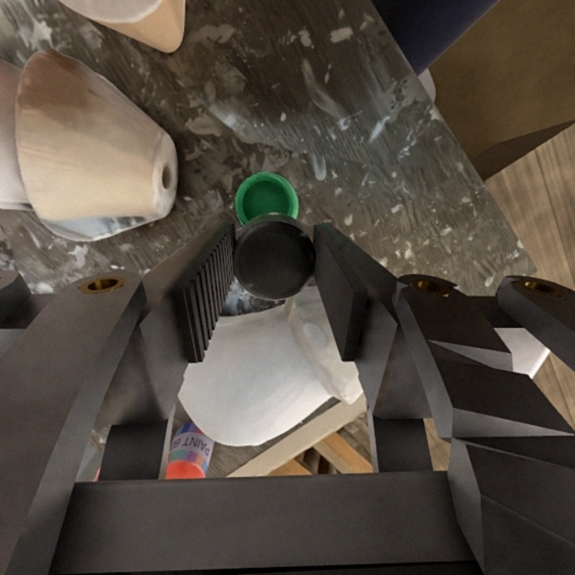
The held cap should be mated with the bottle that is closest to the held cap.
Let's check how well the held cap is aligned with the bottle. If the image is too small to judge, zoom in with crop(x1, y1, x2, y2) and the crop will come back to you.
crop(180, 140, 420, 380)
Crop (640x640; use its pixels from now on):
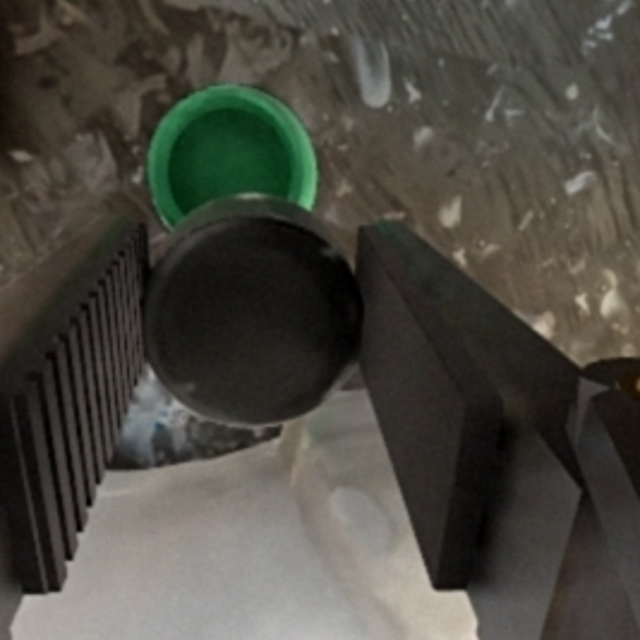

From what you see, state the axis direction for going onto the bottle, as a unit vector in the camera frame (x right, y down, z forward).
[-0.05, -0.30, 0.95]

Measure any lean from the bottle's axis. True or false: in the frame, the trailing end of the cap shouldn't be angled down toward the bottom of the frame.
True

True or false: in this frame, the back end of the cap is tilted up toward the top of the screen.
False

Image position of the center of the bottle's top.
(226,172)

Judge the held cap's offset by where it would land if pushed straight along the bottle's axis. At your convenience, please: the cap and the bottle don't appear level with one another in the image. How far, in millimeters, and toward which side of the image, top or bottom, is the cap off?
Toward the bottom, 21 mm

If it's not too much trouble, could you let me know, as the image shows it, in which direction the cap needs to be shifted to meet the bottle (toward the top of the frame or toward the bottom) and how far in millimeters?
Toward the top of the frame, 21 mm

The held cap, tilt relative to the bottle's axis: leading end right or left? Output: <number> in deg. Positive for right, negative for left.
-1

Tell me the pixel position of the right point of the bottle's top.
(304,172)

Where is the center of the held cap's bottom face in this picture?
(252,295)

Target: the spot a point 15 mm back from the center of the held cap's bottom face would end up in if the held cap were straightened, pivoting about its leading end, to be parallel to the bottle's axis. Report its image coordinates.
(251,311)

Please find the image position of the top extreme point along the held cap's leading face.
(250,192)

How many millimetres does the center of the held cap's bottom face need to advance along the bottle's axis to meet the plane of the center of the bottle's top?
Unclear when looking along the axis: probably 6 to 20 mm. A side view would settle it.

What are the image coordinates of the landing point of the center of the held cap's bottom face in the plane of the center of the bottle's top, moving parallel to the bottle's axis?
(252,288)

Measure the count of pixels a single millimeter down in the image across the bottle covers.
5.9
